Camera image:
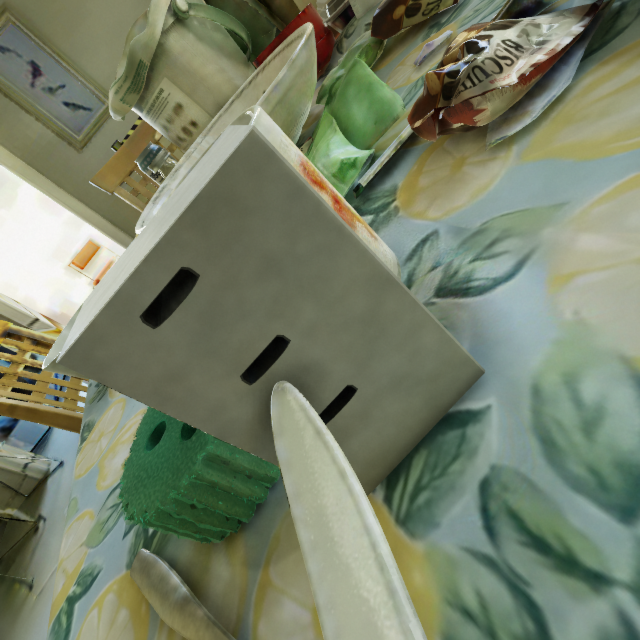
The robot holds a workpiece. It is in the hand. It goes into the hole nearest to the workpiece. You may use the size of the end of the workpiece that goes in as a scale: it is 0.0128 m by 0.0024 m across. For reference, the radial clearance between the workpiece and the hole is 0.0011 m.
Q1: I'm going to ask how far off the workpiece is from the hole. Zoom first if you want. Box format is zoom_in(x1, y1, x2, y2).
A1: zoom_in(170, 290, 390, 510)
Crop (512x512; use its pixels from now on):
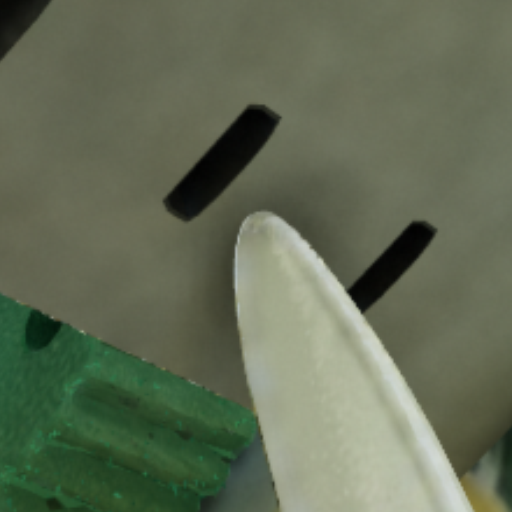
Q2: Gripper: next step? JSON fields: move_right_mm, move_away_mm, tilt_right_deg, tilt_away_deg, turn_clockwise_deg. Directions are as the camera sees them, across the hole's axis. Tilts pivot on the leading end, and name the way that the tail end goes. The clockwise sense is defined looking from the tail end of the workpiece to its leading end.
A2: {"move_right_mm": -0.6, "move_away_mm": -6.6, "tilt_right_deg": 1, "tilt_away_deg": -1, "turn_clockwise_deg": -6}
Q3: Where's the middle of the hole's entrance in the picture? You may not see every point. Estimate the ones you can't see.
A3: x=222, y=163
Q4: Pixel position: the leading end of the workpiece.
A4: x=251, y=217
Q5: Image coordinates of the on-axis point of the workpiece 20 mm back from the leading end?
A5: x=300, y=342
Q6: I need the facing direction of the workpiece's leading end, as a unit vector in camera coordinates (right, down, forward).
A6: [-0.32, -0.45, 0.84]
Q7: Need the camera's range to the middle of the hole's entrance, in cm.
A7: 10.2 cm
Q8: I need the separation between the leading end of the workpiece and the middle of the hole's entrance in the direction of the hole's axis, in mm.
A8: 2.5
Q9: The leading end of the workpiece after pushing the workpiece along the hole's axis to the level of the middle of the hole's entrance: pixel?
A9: x=246, y=205
